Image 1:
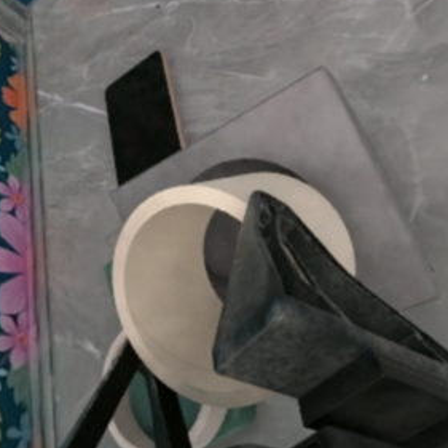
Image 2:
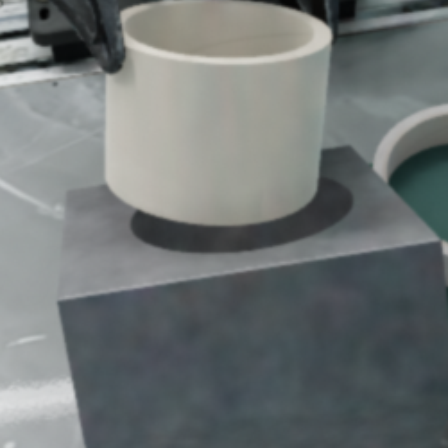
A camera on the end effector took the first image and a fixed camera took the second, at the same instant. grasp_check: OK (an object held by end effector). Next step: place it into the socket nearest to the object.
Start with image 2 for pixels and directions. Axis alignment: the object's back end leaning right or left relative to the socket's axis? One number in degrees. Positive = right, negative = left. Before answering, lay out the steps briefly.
Leading end at (210, 175)
50 mm back along its center line: (216, 50)
If it were straight, that would be at (191, 47)
The difference has a component of 24.7 px right
At about 2.76 px/mm, that's 24.7 / 2.76 = 8.9 mm
Its back end leans asin(8.9 / 50) = 10° that way, so its leading end points left
=> 10
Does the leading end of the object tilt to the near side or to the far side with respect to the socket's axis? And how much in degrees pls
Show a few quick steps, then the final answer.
If it were straight, the object would be seen about 72° from end-on
It's seen about 65° from end-on
Its back end leans 72 - 65 = 7° to the near side, so its leading end points to the far side
=> 7° to the far side
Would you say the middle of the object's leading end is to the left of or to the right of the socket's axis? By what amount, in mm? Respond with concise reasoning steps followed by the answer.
Leading end at (210, 175), socket at (239, 208)
Gap along the axis ≈ 12.1 mm
Pushed straight in, it lands at (214, 205)
Its miss has a component of 24.3 px left
Scale that way ≈ 2.66 px/mm
Offset = 24.3 / 2.66 = 9.1 mm
=> 9.1 mm left
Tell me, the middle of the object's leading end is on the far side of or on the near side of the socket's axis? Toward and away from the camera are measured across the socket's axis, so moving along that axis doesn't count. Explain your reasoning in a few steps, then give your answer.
Image 2: leading end at (210, 175), socket at (239, 208)
Image 1: leading end at (266, 259), socket at (248, 244)
Let g be the gap along the axis, d the offset away from image 2's camera, and s the offset to the right in image 2
s ≈ -9.2 mm
In image 2 it looks 13.9 mm out along the axis: 0.94 g + 0.34 d = 13.9
In image 1 it looks 10.9 mm across the axis (right is positive): 0.89 d - 0.46 s = 10.9
Solving: g = 12.1 mm, d = 7.5 mm
=> Far side
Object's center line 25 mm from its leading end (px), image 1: (241, 274)
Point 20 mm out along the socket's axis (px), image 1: (237, 256)
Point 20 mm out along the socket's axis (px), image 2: (232, 158)
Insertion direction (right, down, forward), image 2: [0.16, 0.96, 0.23]
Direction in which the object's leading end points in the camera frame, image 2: [-0.01, 0.93, 0.37]
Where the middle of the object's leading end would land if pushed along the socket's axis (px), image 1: (271, 252)
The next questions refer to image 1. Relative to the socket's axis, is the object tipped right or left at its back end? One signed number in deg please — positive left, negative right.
13
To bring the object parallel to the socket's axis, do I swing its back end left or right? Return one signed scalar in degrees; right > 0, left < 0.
13
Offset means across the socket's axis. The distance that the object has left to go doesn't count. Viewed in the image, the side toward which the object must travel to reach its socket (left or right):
Left
